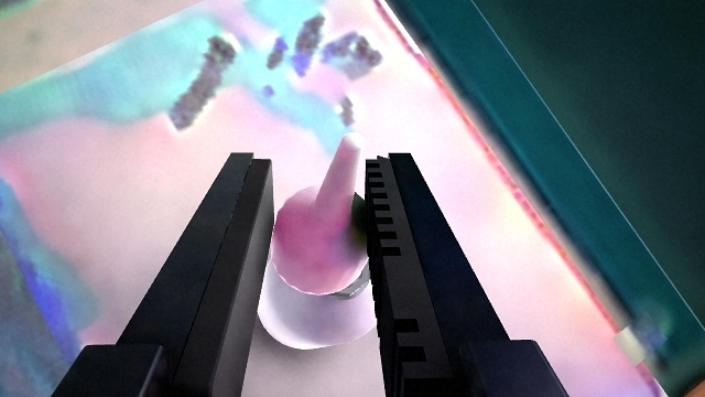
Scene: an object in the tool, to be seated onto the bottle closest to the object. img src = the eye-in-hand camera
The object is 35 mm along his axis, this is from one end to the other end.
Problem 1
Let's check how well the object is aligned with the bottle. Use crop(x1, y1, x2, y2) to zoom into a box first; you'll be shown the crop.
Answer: crop(120, 57, 460, 397)
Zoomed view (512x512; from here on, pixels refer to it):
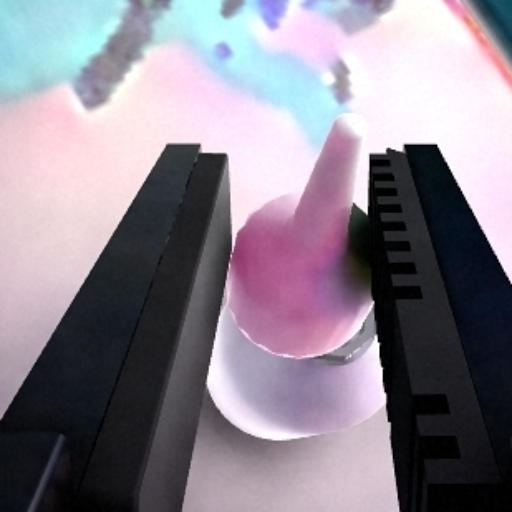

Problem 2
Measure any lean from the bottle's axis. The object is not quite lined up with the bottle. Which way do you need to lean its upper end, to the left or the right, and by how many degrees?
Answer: To the left, 3°

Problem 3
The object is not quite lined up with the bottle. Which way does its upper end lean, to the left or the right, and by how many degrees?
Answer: To the right, 3°

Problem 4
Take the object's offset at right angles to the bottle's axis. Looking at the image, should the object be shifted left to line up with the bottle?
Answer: No

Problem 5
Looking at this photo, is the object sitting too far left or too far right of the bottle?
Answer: It's sitting too far left.

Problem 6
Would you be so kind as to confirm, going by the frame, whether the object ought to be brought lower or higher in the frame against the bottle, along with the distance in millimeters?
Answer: Higher, 3.4 mm

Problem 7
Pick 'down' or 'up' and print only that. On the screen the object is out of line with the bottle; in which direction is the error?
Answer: down

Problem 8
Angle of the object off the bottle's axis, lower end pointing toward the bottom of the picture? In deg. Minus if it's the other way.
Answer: 12
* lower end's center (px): x=297, y=292
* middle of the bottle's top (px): x=335, y=316
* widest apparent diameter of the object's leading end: 143 px
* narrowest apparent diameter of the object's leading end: 132 px

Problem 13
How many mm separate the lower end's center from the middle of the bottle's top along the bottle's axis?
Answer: Can't tell exactly from nearly end-on: about 23 to 38 mm. A side view would help.
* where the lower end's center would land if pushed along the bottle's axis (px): x=283, y=337
